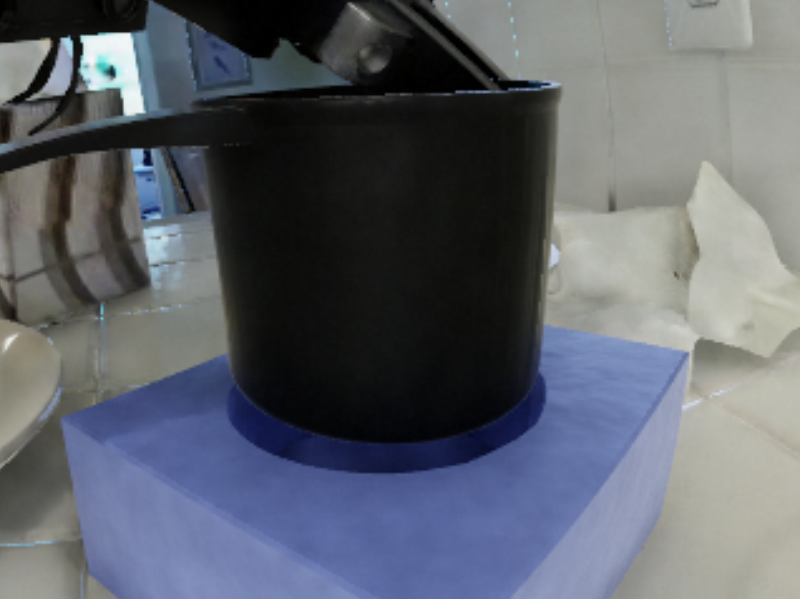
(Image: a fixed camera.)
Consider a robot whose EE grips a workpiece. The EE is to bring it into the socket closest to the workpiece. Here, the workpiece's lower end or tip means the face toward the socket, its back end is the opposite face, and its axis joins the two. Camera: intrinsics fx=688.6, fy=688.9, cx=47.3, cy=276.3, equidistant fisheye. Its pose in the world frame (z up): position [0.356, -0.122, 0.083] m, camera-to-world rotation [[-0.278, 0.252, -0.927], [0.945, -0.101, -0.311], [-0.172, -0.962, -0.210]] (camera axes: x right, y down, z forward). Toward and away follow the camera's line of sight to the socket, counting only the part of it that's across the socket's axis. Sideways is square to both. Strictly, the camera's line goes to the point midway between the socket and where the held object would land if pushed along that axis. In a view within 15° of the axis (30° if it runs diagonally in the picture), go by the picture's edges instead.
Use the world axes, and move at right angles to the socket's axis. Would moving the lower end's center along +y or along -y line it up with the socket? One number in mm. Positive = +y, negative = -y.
0.6

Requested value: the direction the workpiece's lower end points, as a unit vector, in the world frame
[-0.02, -0.04, -1.00]

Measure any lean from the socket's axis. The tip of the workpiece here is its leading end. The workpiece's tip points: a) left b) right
a

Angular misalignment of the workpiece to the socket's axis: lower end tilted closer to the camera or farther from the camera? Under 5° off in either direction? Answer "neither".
neither

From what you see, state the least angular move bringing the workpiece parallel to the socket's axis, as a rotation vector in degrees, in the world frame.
[2, -1, 0]
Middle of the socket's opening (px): (387, 388)
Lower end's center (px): (385, 374)
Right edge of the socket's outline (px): (546, 380)
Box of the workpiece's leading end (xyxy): [239, 322, 529, 451]
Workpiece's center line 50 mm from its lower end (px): (381, 145)
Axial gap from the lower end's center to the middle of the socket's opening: 3.2 mm
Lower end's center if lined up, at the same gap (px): (387, 375)
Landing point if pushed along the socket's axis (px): (385, 387)
